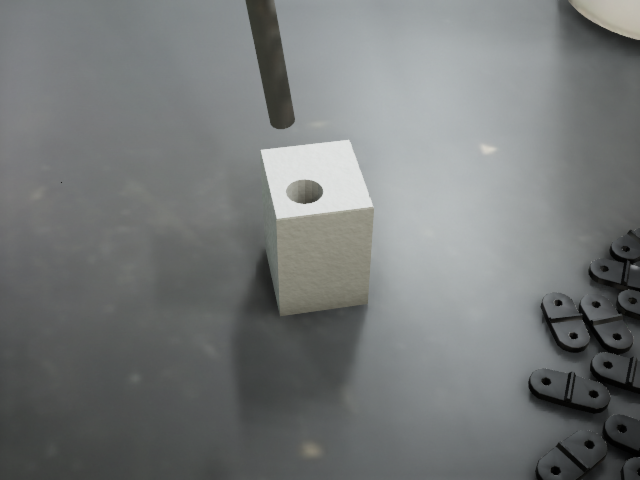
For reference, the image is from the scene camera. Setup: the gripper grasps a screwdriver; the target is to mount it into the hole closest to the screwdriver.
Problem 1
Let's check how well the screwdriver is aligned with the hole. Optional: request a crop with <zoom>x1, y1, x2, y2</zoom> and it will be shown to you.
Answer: <zoom>180, 0, 420, 240</zoom>
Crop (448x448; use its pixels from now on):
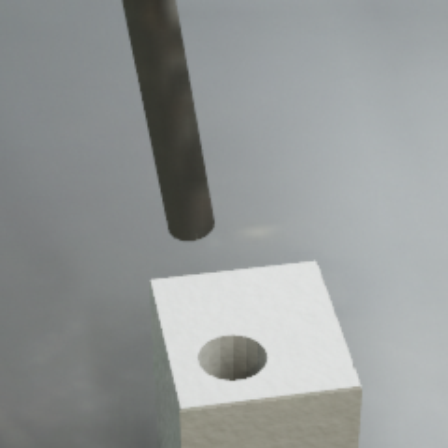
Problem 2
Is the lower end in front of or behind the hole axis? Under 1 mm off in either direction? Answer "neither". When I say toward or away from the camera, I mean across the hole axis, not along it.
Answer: in front
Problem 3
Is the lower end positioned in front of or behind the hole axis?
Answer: in front
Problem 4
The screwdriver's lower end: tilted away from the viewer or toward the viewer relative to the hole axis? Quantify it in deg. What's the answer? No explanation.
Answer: away, 3°
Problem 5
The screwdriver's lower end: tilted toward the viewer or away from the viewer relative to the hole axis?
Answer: away
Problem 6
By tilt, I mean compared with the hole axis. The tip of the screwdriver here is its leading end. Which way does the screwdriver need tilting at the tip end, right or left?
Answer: Left
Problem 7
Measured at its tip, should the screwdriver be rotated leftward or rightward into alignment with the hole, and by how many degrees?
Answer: Leftward, 7°
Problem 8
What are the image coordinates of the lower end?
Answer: x=192, y=228
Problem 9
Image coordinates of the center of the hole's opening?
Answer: x=232, y=357
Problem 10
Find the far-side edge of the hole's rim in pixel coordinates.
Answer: x=231, y=334
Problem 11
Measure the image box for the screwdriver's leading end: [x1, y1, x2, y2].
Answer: [168, 213, 215, 244]
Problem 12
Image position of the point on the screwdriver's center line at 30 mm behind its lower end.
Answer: x=157, y=45
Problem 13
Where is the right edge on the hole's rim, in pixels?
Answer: x=267, y=356
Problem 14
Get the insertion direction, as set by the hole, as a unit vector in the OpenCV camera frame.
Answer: [-0.01, 0.72, 0.69]
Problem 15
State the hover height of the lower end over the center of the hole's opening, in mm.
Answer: 27 mm
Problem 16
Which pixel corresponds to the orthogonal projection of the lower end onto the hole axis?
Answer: x=231, y=213
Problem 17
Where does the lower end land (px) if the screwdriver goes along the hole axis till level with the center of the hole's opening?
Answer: x=196, y=373
